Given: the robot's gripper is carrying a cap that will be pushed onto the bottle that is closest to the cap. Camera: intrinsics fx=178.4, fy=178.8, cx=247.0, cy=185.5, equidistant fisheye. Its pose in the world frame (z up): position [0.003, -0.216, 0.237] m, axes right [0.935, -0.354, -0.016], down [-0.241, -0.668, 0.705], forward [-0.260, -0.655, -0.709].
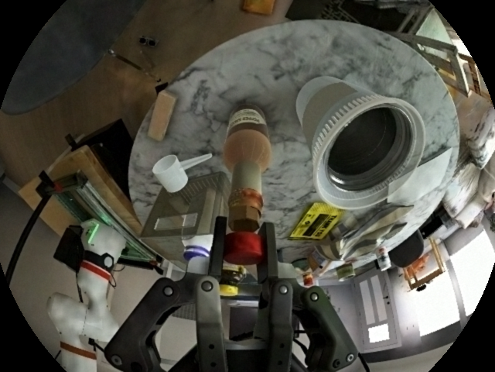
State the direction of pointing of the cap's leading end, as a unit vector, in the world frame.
[0.01, -0.01, -1.00]
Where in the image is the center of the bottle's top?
(243, 226)
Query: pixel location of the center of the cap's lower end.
(242, 240)
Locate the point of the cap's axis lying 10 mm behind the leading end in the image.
(241, 254)
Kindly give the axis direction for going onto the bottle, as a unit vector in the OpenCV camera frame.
[0.02, -0.70, 0.71]
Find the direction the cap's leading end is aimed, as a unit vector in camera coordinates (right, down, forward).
[0.03, -0.70, 0.71]
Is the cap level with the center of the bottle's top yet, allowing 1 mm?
No
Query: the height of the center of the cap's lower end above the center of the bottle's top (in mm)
9.4 mm
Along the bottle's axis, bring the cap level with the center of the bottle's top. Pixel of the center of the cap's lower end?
(243, 228)
